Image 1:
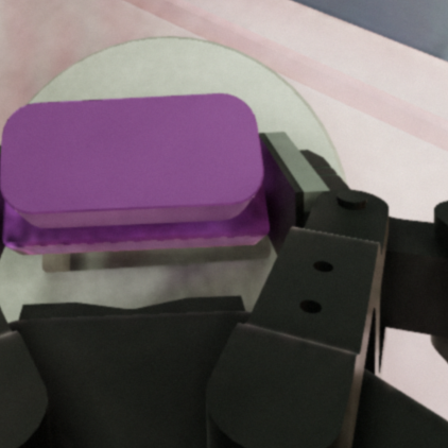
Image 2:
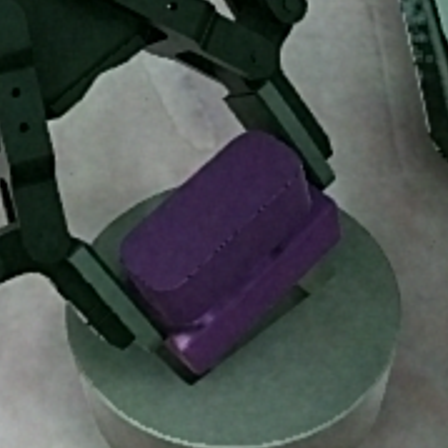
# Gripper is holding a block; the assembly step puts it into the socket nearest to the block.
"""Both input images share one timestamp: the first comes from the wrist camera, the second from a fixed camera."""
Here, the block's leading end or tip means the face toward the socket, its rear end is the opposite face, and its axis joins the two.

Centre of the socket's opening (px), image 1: (148,204)
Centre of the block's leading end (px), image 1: (134,188)
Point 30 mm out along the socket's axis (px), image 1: (119,178)
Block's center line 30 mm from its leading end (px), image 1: (130,160)
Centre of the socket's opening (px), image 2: (233,296)
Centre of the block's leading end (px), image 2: (239,276)
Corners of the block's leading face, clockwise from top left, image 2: (133,316), (274,185), (345,235), (199,377)
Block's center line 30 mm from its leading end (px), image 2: (217,222)
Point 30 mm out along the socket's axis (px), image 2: (231,234)
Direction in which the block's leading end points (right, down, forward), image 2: [0.27, 0.44, 0.86]
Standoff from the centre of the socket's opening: 11.6 mm
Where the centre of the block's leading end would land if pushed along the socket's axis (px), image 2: (239,298)
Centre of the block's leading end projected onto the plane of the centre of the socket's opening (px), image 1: (144,198)
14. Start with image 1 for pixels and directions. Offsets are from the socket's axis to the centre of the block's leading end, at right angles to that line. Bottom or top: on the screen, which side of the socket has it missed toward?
top
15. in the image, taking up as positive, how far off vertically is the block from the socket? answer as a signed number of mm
+1.9 mm
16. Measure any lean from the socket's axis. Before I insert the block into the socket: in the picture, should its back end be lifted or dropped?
Lifted
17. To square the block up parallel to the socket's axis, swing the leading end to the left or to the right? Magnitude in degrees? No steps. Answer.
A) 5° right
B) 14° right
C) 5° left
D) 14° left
B
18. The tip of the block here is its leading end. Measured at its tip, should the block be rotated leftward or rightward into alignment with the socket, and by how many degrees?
Rightward, 14°
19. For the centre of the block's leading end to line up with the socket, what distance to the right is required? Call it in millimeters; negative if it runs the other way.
1.1
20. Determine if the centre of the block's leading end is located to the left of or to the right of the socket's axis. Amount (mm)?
Left, 1.1 mm
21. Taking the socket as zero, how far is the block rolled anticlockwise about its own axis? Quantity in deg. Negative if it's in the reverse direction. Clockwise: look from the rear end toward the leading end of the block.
0
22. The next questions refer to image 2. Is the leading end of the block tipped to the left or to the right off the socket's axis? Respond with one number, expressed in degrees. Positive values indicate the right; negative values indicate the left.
11
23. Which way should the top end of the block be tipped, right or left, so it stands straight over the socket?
It should be tipped right.
